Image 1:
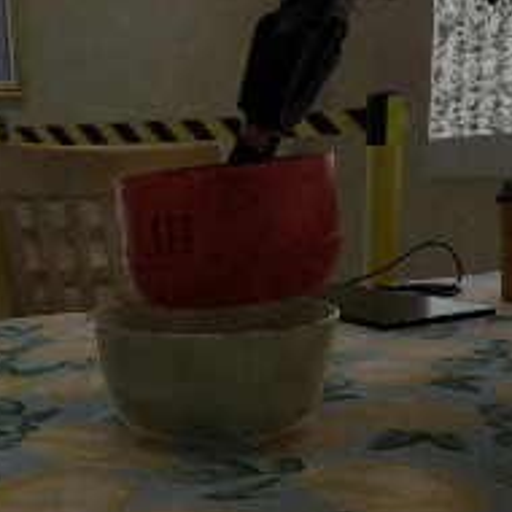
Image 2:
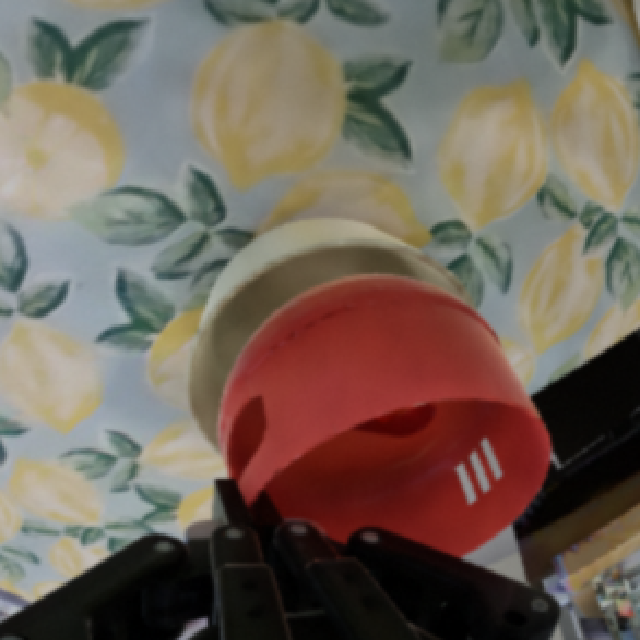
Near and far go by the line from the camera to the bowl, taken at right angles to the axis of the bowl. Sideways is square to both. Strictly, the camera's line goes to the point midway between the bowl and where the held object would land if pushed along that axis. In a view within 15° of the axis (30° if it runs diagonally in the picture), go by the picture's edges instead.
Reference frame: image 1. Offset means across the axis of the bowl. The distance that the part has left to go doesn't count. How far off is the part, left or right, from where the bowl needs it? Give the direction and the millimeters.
13.3 mm right
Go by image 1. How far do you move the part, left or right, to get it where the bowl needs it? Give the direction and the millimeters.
13.3 mm left
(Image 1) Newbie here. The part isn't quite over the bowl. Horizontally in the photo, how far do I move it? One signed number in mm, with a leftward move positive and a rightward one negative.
+13.3 mm
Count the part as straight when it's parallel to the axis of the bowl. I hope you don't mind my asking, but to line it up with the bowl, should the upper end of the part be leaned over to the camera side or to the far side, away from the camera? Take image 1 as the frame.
Far side
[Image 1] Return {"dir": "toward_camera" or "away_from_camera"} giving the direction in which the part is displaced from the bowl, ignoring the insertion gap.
{"dir": "toward_camera"}
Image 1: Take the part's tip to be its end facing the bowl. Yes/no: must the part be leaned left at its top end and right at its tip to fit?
no
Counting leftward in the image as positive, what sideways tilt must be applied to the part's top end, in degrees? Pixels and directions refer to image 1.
-5°
